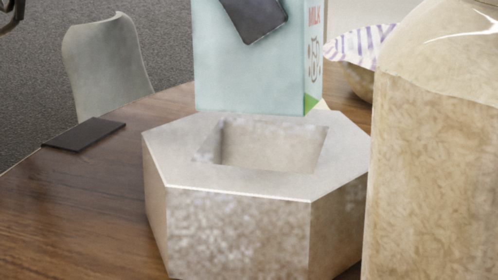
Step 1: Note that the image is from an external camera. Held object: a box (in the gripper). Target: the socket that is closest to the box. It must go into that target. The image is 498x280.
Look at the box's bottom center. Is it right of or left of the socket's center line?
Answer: Left
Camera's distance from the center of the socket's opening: 34.2 cm
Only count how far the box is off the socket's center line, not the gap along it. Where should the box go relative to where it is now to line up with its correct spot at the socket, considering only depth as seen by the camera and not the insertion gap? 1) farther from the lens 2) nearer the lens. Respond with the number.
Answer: 2
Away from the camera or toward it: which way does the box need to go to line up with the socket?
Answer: toward
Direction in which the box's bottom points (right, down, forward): [0.01, 0.98, 0.22]
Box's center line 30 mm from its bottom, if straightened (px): (262, 45)
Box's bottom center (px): (261, 107)
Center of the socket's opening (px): (263, 143)
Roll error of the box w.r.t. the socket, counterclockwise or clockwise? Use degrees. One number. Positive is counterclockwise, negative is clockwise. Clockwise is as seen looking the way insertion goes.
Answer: -1.4
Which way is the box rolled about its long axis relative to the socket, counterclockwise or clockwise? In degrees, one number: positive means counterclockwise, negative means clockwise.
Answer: -1.4
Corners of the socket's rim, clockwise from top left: (221, 116), (329, 126), (313, 174), (188, 162)
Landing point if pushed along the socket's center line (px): (261, 139)
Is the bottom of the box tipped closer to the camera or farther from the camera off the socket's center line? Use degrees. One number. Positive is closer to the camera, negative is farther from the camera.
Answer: 10.3
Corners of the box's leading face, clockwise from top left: (193, 114), (225, 96), (322, 99), (304, 119)
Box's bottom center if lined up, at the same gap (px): (263, 110)
